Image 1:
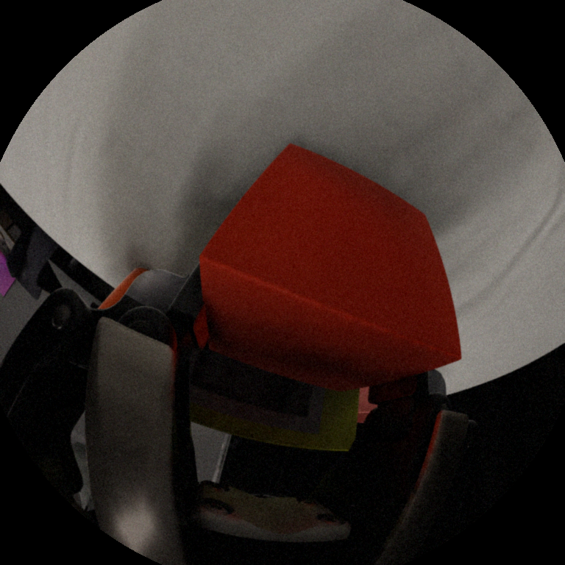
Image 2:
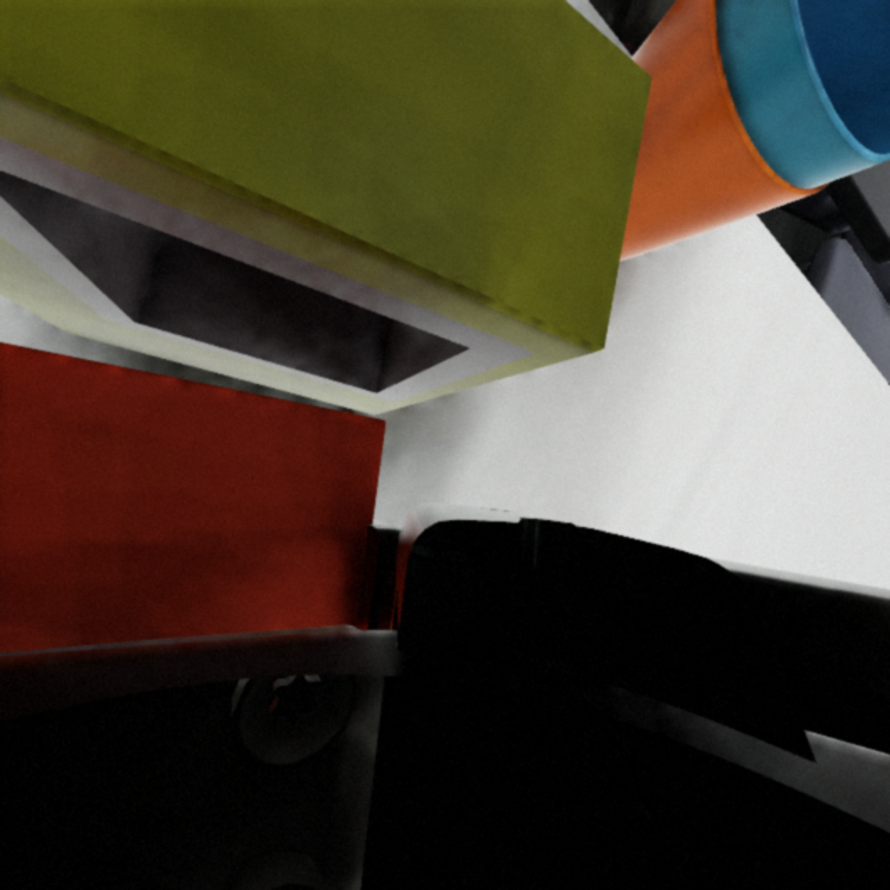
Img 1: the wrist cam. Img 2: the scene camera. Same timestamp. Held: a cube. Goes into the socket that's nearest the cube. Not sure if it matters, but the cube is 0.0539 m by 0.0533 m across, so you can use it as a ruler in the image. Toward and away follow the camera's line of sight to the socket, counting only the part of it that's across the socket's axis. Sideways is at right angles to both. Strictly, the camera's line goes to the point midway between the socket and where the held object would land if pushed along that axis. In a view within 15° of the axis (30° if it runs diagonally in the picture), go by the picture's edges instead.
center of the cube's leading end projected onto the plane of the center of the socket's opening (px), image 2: (234, 336)

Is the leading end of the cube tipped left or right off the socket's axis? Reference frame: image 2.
left

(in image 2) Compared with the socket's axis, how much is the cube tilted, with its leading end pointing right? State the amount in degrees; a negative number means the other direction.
-3
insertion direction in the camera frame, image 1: [-0.36, 0.56, 0.75]
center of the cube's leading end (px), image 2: (213, 413)
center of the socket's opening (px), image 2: (270, 332)
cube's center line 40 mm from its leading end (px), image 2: (171, 625)
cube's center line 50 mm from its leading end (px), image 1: (362, 232)
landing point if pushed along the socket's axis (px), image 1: (281, 328)
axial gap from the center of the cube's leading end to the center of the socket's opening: 16.0 mm

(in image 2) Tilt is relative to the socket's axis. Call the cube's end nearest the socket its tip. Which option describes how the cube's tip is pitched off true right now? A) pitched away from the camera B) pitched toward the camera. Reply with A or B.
A
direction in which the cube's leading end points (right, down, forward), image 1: [-0.28, 0.51, 0.81]
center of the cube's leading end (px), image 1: (294, 314)
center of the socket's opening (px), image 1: (262, 346)

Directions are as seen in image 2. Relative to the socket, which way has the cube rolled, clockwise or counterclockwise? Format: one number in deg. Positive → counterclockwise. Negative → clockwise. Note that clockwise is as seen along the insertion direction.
-2
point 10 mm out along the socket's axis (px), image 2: (256, 385)
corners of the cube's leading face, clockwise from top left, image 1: (256, 247), (353, 287), (340, 391), (208, 349)

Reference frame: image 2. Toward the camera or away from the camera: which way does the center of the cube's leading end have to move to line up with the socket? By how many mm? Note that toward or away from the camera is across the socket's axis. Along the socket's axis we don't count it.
toward, 12.3 mm

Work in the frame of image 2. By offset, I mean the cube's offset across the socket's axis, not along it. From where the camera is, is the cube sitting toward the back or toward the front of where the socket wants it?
back
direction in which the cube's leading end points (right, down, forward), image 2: [0.11, -0.98, 0.15]
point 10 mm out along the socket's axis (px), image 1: (269, 338)
